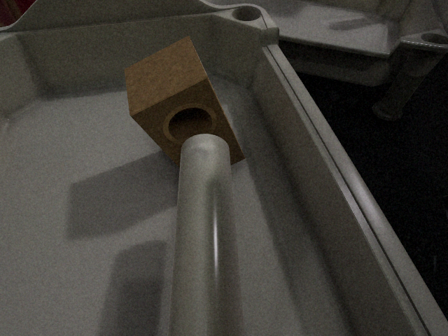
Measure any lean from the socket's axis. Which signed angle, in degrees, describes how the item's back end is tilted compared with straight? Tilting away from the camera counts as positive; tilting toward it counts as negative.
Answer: -4.0°

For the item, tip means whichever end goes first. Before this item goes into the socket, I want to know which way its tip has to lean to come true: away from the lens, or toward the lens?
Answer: Toward the lens

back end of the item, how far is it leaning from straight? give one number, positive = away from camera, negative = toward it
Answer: -4.0°

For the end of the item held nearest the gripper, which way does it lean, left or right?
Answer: left

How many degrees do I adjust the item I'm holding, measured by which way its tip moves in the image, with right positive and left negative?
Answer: -13.5°

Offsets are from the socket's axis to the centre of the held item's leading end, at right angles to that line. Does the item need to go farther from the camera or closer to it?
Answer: Farther from the camera, by 1 mm.

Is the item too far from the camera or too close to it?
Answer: Too close to the camera, by 1 mm.

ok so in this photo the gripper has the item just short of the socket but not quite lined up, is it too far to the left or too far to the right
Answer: too far to the right

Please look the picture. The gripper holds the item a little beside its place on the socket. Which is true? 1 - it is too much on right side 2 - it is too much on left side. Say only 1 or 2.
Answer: 1

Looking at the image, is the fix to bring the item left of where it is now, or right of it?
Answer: The fix is to bring it left.
